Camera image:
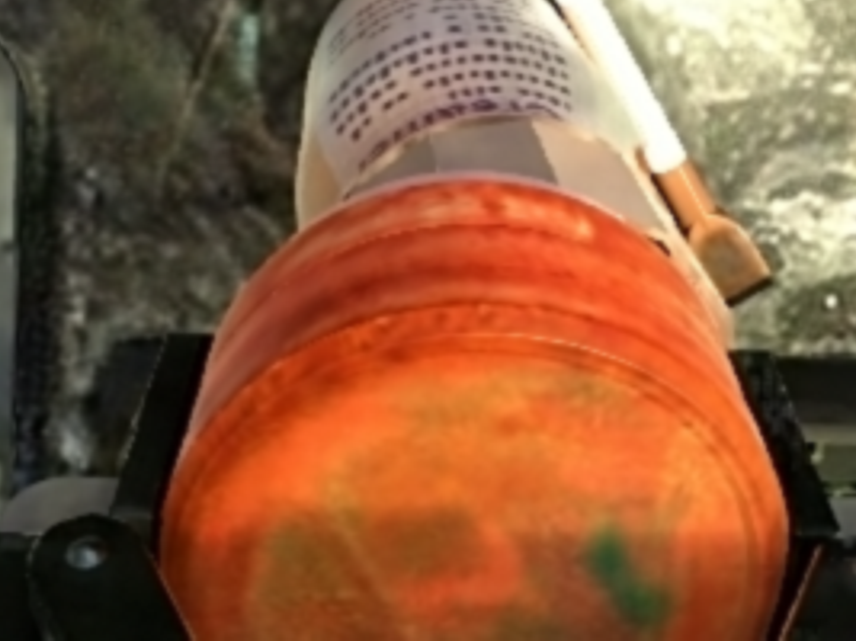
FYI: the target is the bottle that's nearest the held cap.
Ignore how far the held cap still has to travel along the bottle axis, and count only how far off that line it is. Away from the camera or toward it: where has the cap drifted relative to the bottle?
Toward it
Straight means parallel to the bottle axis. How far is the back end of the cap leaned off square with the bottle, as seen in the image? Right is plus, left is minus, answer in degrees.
-5°
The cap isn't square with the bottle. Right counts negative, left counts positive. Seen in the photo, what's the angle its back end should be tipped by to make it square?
-5°
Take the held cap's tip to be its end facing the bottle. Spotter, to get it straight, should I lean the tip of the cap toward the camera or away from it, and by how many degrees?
Away from the camera, 7°
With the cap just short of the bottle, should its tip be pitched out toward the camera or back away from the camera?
Back away from the camera
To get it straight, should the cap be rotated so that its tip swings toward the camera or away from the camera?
Away from the camera
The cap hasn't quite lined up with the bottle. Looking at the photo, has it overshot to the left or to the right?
It has overshot to the left.
